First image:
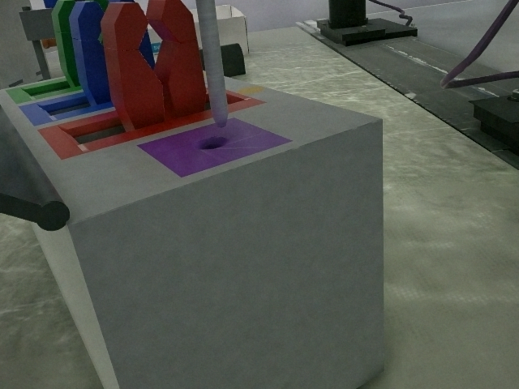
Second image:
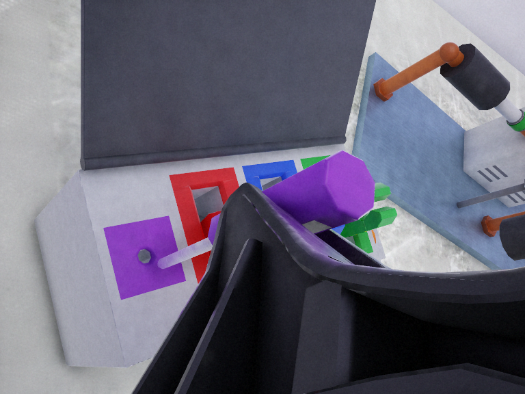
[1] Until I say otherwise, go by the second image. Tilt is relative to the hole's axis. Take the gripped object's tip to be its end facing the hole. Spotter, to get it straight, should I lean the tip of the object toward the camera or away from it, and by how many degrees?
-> Toward the camera, 3.4°
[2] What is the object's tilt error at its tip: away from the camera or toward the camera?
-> The tip is off by 3.4° away from the camera.
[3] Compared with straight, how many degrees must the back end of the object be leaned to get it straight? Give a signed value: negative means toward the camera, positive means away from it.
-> +3.4°
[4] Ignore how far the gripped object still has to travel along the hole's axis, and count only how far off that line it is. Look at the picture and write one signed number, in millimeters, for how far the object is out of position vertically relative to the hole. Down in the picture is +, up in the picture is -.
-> +6.7 mm
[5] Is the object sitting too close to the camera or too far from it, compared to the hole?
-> Too far
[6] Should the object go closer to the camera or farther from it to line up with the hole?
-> Closer
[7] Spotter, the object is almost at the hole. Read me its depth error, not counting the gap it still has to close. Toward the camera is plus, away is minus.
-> -3.5 mm
